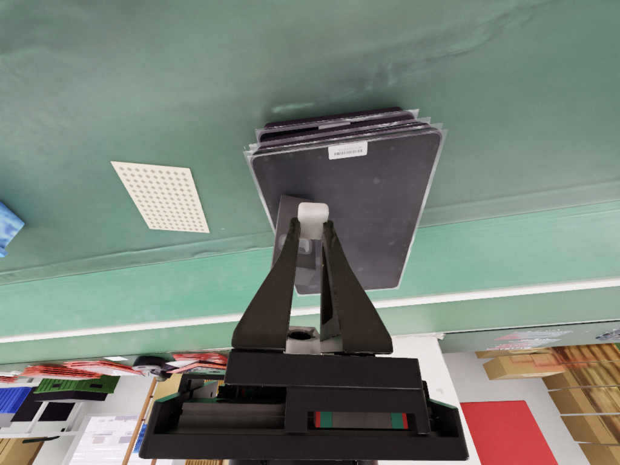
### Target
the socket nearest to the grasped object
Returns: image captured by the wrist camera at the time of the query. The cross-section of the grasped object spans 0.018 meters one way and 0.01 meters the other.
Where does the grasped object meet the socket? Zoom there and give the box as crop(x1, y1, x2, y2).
crop(230, 200, 350, 320)
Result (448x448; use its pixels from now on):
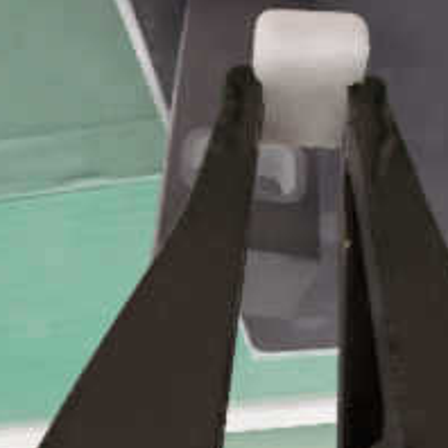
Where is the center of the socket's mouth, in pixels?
(244, 164)
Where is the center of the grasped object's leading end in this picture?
(298, 131)
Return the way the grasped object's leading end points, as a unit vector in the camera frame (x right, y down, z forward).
[-0.10, 0.66, 0.75]
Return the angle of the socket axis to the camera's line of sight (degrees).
38 deg
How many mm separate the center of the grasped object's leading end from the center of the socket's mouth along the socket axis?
27.5 mm
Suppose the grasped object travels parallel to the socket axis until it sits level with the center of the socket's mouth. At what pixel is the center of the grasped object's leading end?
(266, 215)
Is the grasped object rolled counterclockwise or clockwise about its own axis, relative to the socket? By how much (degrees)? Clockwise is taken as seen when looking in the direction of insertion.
Counterclockwise, 2 deg
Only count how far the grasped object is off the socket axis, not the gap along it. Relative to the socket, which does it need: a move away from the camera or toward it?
away
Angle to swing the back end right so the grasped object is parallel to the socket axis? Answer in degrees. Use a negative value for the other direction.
8
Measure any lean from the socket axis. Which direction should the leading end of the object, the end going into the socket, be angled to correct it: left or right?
left
